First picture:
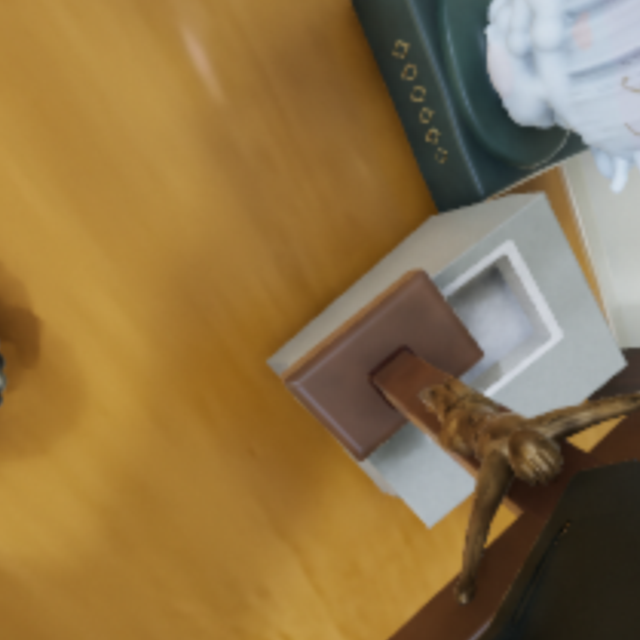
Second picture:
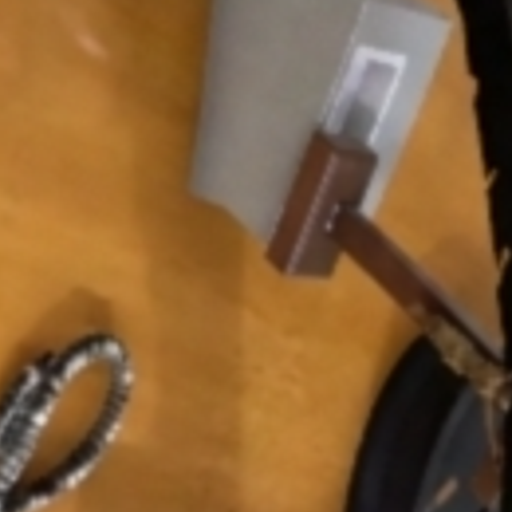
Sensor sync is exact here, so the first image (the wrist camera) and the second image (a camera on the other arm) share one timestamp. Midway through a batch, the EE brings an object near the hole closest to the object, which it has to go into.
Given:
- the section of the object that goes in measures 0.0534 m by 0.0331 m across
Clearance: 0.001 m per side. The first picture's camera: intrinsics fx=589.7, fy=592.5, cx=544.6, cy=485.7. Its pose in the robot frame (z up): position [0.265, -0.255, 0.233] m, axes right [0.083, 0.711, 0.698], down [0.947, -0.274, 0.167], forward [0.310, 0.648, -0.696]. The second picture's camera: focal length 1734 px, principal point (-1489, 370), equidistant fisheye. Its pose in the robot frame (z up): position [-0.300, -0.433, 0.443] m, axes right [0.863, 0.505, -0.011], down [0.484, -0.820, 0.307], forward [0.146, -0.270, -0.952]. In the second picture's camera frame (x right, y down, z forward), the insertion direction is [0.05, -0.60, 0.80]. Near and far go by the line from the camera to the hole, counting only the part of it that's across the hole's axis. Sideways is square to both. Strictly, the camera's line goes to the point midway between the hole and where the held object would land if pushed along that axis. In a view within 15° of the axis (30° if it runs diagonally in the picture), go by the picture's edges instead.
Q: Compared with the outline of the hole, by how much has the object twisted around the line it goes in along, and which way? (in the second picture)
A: Anticlockwise, 1.8°.
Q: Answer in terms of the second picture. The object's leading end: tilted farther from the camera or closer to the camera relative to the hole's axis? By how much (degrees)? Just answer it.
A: 3.9 deg farther
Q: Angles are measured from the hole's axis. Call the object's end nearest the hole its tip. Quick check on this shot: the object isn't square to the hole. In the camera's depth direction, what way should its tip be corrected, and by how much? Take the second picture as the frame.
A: Toward the camera, 3.9°
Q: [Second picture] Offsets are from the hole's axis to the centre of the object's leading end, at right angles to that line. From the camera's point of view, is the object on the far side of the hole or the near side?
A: The near side
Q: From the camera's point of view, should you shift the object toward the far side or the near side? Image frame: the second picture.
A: The far side
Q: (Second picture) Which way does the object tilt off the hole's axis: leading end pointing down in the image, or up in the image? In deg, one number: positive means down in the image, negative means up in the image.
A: 0.4
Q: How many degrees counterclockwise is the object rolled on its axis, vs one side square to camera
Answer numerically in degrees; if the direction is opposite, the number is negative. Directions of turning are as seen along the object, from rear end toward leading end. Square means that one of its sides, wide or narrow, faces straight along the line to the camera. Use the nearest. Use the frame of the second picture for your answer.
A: 18.8
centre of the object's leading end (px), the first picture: (381, 362)
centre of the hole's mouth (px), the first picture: (470, 343)
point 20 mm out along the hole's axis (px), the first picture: (492, 354)
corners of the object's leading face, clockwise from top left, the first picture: (277, 375), (412, 267), (473, 351), (353, 453)
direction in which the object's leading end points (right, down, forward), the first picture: [-0.45, -0.30, 0.84]
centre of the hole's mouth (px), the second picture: (352, 127)
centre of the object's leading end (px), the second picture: (311, 197)
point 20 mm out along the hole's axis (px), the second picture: (385, 157)
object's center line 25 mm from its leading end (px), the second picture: (350, 233)
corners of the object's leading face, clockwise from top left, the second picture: (312, 128), (359, 136), (308, 262), (261, 257)
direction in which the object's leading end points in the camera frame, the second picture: [0.11, -0.58, 0.81]
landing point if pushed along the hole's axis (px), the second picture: (305, 192)
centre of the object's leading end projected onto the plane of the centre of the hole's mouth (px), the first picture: (379, 360)
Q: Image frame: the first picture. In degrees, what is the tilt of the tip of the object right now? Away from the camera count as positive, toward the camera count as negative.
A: +2.8°
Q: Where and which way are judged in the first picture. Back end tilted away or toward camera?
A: toward
